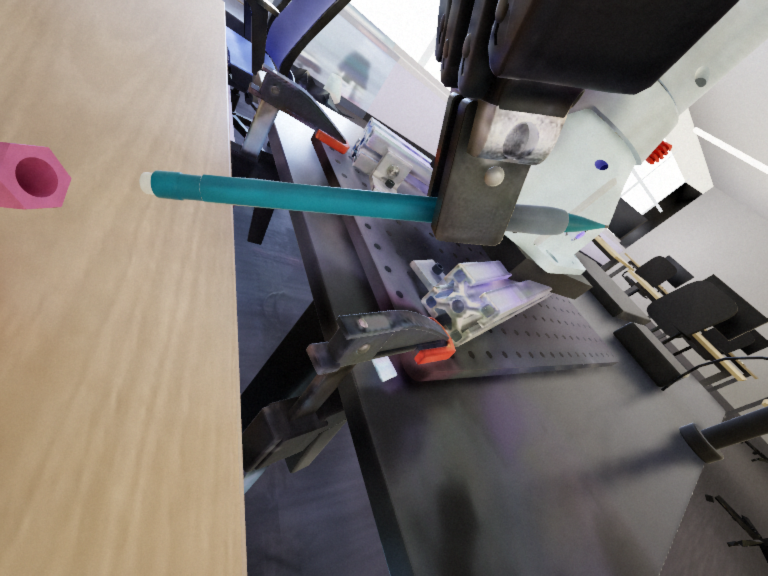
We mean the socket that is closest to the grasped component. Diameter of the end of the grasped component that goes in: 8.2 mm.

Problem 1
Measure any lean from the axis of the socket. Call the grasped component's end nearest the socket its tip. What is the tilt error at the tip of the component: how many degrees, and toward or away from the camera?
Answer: 8° toward the camera
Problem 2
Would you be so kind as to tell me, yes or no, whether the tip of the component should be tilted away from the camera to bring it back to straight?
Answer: Yes
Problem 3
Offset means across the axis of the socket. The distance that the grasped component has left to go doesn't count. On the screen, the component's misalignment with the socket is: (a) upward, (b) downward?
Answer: (a) upward
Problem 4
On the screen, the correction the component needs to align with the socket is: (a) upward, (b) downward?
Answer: (b) downward
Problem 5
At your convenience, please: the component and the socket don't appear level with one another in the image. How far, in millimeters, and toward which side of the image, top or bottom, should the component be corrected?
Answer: Toward the bottom, 1.5 mm
